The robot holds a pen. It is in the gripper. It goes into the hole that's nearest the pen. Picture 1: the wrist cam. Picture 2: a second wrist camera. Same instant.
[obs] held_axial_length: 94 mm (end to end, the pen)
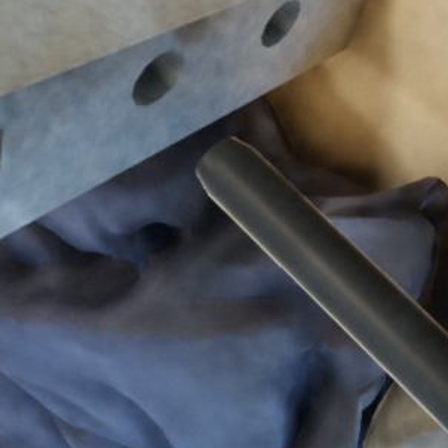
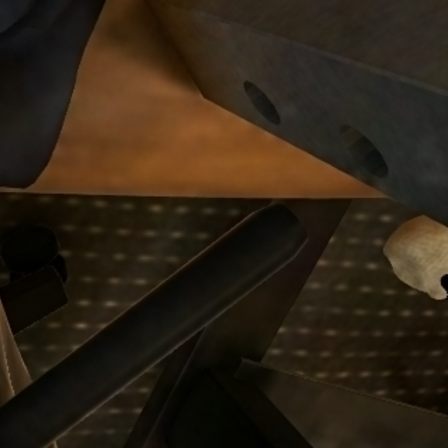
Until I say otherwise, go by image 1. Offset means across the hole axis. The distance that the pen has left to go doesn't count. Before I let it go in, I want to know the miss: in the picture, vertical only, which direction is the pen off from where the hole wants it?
Down
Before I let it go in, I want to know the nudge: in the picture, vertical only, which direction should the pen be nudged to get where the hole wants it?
Up
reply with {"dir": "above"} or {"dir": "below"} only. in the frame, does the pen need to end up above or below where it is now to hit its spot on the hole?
{"dir": "above"}
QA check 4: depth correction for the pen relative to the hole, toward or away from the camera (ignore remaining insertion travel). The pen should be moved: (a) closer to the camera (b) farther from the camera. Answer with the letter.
b
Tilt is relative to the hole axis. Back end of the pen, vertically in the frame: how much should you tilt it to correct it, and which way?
4°, up
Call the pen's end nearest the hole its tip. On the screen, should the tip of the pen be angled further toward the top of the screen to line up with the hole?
No
